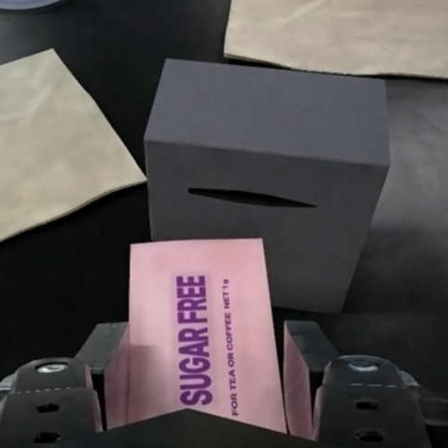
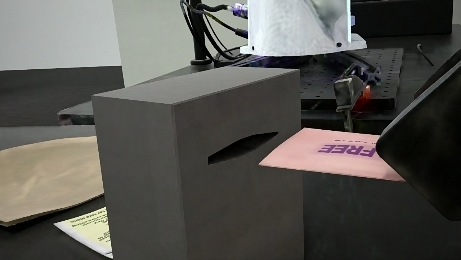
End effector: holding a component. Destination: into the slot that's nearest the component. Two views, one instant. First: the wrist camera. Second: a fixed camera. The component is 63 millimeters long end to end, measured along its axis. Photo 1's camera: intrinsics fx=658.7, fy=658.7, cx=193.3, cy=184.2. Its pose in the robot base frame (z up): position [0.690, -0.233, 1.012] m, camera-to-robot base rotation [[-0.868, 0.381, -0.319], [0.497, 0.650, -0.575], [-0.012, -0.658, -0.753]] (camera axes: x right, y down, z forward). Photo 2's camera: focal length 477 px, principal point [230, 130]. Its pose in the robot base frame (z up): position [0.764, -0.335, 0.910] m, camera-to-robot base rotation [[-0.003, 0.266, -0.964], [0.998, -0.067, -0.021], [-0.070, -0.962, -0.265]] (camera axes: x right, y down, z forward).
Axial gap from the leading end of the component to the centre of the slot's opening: 0.023 m
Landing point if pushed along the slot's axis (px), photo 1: [207, 176]
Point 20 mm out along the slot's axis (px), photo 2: [299, 154]
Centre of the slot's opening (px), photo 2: [246, 145]
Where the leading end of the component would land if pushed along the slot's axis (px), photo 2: [219, 133]
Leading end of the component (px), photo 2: [283, 143]
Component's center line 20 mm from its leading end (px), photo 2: [356, 152]

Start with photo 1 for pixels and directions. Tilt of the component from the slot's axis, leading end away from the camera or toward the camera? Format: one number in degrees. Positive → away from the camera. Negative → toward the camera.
-1.6

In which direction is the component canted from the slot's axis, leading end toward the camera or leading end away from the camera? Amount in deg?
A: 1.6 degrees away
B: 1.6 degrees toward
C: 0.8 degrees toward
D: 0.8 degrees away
B
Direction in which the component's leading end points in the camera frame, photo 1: [-0.04, -0.78, 0.63]

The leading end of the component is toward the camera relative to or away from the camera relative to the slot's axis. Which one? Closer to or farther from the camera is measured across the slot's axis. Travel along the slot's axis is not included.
Toward

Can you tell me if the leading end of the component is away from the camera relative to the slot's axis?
No
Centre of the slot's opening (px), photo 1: [251, 198]

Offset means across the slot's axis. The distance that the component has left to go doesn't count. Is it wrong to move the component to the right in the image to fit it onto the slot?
No

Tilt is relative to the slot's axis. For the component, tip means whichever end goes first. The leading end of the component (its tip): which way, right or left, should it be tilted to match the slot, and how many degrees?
Right, 10.7°

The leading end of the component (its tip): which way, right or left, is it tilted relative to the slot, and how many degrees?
Left, 10.7°
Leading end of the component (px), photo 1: [196, 240]
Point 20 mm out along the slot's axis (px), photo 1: [245, 253]

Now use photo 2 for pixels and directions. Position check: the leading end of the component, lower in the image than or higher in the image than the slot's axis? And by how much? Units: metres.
Higher, 0.002 m
